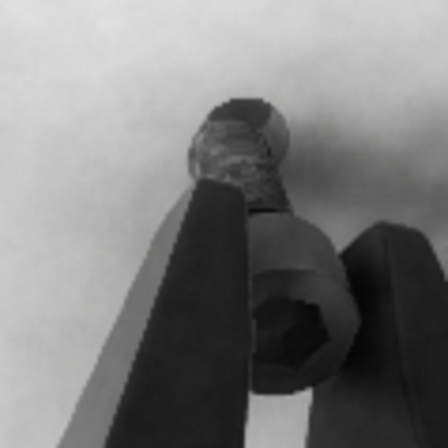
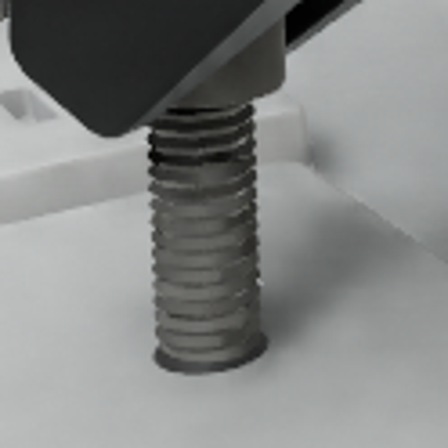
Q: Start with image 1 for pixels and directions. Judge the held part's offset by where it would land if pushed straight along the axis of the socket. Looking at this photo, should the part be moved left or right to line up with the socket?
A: It should be moved right.

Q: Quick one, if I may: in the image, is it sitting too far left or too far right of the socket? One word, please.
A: left

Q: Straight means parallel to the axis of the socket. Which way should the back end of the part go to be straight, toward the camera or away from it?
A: Toward the camera, by 5°.

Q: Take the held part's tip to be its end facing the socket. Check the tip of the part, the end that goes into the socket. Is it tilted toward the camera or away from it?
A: Toward the camera

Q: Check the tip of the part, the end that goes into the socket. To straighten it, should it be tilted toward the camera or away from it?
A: Away from it
